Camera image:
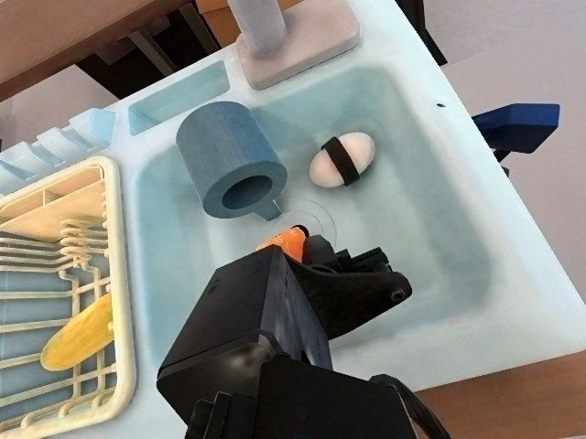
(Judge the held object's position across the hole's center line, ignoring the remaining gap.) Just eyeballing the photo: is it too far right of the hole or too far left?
It's too far right.

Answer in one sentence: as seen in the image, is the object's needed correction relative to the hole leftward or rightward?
Its needed correction is leftward.

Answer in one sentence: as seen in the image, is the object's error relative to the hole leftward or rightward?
Its error is rightward.

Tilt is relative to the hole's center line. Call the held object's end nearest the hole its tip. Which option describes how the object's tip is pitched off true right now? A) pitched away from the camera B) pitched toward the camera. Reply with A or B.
B

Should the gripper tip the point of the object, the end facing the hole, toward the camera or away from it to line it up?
Away from it

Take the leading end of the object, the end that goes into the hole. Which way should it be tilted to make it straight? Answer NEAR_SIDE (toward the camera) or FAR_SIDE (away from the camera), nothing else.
FAR_SIDE

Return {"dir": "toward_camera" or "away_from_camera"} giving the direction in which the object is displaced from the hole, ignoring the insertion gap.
{"dir": "away_from_camera"}
